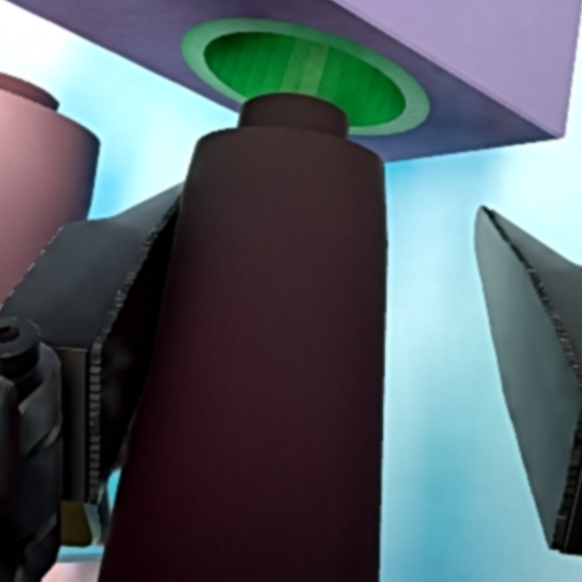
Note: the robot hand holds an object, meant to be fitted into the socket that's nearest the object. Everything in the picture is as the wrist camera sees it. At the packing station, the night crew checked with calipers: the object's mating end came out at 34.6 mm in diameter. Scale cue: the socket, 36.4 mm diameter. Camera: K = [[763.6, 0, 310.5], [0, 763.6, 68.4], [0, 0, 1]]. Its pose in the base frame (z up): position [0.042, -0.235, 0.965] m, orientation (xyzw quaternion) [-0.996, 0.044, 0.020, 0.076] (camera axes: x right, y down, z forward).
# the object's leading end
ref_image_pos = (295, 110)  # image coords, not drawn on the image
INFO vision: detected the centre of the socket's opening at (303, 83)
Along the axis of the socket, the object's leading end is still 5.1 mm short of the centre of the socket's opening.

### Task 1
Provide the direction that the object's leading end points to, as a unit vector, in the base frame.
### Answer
[0.16, 0.95, -0.27]

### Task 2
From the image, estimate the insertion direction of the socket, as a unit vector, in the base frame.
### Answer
[0.32, 0.91, -0.27]

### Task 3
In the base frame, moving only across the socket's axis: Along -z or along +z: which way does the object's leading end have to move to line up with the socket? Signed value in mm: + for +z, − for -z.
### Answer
0

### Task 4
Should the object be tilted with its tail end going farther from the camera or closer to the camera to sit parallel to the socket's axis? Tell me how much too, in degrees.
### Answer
farther, 1 degree

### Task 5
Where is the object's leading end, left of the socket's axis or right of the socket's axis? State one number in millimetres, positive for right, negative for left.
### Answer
0

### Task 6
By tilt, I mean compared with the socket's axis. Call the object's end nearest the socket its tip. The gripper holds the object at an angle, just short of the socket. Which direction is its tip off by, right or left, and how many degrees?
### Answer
Left, 9 degrees

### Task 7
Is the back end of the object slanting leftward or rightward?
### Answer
It slants rightward.

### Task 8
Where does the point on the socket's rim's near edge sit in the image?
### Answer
(315, 41)

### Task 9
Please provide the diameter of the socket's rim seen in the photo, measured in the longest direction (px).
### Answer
209 px

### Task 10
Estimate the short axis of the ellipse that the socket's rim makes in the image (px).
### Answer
78 px

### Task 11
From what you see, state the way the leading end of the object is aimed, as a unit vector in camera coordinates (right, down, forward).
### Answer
[0.10, -0.91, 0.41]

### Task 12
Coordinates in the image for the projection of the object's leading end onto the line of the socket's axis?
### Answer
(295, 110)

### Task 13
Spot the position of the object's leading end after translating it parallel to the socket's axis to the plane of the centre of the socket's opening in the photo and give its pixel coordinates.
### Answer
(302, 84)
